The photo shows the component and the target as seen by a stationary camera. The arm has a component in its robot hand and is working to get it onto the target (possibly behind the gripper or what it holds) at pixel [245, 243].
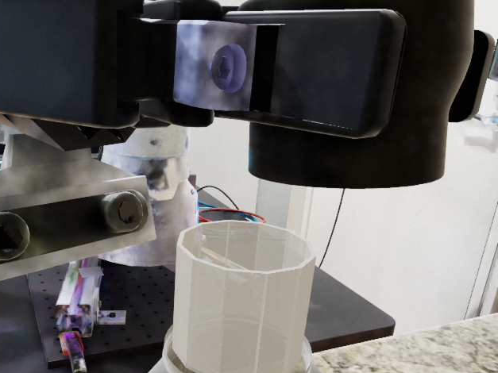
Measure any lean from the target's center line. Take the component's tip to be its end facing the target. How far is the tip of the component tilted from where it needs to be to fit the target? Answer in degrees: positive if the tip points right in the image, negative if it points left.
+4.7°
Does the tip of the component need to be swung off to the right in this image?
No.
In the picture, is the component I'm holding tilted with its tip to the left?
No
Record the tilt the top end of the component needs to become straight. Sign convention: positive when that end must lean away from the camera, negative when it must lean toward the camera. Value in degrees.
-3.3°
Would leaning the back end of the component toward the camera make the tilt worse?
No
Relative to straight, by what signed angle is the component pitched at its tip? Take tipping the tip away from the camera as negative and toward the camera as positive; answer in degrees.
+3.3°
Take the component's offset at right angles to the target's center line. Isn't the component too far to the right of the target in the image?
Yes
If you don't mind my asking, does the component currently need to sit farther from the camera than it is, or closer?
farther
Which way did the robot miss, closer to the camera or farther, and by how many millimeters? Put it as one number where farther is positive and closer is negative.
-11 mm
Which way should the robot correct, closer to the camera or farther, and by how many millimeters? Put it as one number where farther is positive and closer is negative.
+11 mm
